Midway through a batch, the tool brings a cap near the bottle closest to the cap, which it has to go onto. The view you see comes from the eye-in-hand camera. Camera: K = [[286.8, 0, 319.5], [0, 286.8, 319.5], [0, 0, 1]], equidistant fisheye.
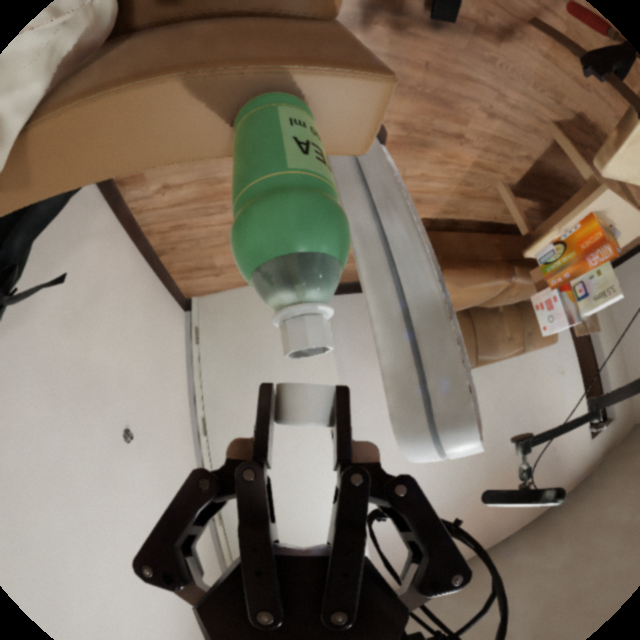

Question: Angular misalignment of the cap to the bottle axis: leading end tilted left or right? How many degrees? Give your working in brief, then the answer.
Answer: Leading end at [307, 386]
10 mm back along its center line: [306, 407]
If it were straight, that would be at [310, 406]
The difference has a component of 4.3 px left
At about 2.08 px/mm, that's 4.3 / 2.08 = 2.1 mm
Its tail end leans asin(2.1 / 10) = 12° that way, so its leading end points right
Answer: 12° right
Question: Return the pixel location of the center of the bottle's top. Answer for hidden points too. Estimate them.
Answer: [309, 352]
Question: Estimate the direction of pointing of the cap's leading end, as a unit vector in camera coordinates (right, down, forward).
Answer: [0.04, -0.94, 0.33]
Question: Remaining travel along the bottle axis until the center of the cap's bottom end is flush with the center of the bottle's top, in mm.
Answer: 16.2 mm
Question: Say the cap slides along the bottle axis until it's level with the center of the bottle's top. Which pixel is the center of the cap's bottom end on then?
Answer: [302, 354]
